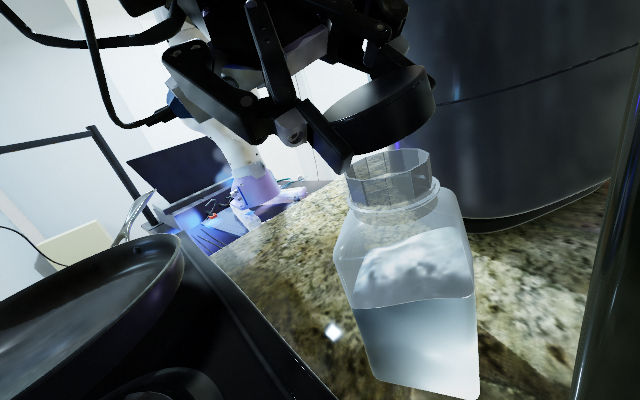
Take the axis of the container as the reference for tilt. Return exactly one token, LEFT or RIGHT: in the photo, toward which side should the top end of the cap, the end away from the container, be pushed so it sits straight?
RIGHT

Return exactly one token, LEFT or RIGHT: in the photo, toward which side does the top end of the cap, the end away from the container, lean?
LEFT

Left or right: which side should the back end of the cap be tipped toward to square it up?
Right

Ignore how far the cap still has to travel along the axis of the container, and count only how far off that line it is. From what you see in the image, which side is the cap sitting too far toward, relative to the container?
The right

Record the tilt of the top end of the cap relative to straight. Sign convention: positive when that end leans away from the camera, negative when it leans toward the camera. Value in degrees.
-10.5°

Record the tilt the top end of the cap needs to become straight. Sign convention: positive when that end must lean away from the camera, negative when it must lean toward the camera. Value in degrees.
10.5°

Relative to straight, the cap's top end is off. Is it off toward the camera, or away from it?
toward
